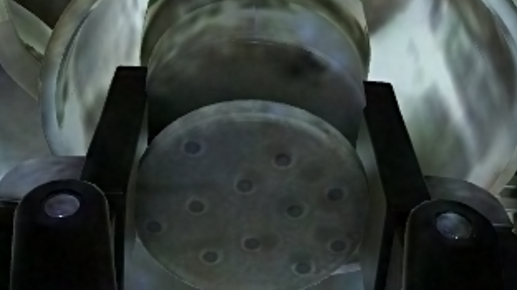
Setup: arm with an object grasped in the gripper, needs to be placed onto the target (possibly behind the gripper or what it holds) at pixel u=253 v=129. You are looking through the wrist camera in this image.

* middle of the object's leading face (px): [250, 192]
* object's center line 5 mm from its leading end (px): [250, 214]
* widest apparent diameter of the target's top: 230 px
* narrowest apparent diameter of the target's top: 165 px
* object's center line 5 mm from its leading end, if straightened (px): [250, 217]
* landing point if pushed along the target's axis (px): [252, 141]
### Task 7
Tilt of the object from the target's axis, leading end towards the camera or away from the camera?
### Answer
away
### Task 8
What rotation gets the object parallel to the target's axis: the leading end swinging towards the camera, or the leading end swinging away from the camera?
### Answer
towards
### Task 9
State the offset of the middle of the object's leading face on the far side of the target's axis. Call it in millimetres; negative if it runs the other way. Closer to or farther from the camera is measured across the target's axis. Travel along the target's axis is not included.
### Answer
2.9
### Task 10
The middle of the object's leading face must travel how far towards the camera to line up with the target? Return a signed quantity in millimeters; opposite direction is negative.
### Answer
2.9
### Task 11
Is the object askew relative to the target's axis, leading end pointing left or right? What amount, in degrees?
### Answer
0.1 deg left
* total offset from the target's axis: 2.9 mm
